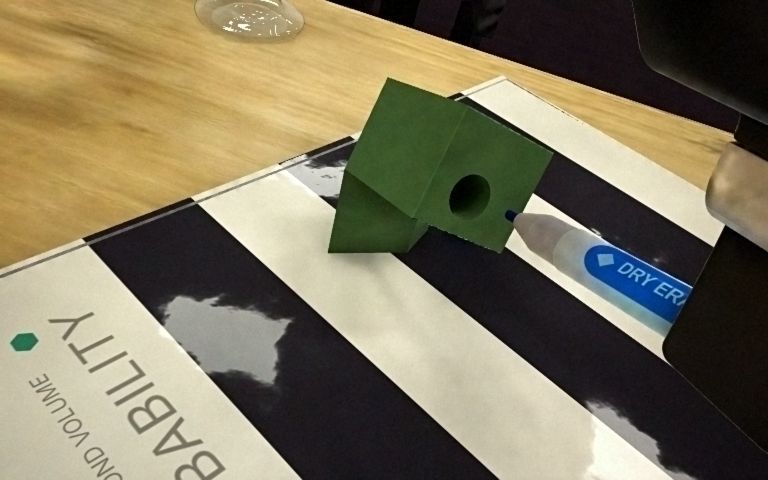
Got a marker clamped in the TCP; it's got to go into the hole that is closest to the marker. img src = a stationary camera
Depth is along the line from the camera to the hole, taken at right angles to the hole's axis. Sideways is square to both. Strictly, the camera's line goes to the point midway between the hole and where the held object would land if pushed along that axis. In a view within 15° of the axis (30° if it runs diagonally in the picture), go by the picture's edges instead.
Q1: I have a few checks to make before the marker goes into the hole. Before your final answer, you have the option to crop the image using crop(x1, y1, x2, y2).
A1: crop(420, 70, 670, 320)
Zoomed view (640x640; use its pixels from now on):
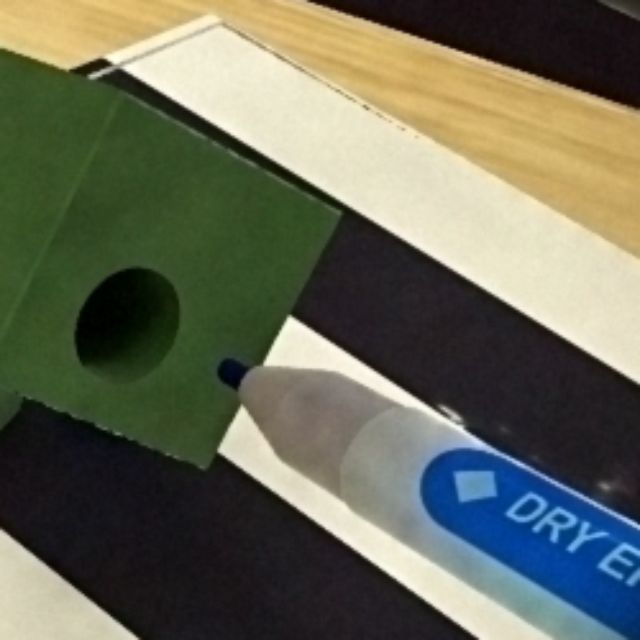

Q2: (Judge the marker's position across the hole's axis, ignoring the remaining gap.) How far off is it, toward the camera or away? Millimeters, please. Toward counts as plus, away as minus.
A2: -8.4 mm

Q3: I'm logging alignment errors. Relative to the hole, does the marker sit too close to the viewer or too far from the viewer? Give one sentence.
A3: It sits too far from the viewer.

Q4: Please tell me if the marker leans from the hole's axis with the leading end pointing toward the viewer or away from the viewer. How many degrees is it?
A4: toward, 1°
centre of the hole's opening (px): (128, 326)
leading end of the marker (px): (223, 367)
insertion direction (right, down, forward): [-0.41, -0.36, 0.84]
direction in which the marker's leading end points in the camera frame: [-0.42, -0.37, 0.83]
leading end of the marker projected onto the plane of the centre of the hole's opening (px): (197, 352)
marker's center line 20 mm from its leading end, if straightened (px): (369, 449)
